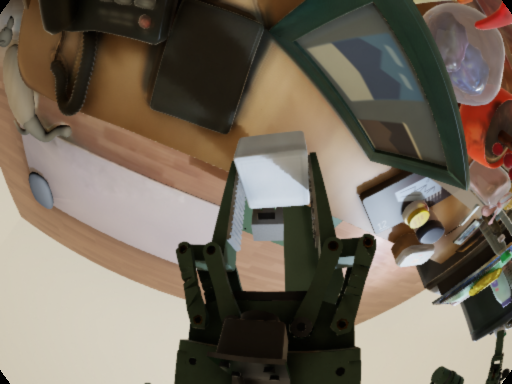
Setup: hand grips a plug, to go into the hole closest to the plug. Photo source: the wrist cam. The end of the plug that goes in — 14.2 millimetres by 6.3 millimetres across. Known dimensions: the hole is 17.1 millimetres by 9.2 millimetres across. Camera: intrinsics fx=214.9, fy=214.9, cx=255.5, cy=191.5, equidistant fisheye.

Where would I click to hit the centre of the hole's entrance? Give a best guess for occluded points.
(266, 215)

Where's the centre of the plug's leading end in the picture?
(268, 208)

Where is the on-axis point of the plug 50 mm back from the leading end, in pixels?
(258, 166)

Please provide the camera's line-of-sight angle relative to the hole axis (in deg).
44°

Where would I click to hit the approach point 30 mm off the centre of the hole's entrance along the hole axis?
(264, 192)

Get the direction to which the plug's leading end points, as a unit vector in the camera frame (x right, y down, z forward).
[0.20, 0.71, 0.67]

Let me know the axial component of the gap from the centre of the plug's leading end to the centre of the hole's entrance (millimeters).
8 mm

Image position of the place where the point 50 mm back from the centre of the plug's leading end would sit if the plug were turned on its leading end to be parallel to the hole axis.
(265, 163)

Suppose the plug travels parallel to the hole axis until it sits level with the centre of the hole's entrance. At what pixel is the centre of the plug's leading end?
(268, 213)

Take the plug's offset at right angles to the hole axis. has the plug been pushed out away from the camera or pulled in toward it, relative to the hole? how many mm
pushed out away from the camera, 2 mm

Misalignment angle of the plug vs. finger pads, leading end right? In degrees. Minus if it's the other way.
0

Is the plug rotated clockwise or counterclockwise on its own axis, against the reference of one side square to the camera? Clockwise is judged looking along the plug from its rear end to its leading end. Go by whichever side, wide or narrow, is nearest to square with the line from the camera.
Clockwise

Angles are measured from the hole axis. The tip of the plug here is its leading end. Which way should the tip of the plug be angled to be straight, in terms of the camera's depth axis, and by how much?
Toward the camera, 4°

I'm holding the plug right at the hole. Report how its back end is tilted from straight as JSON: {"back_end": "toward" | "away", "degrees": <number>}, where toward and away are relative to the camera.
{"back_end": "toward", "degrees": 4}

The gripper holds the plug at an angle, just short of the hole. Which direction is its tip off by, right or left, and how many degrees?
Right, 7 degrees
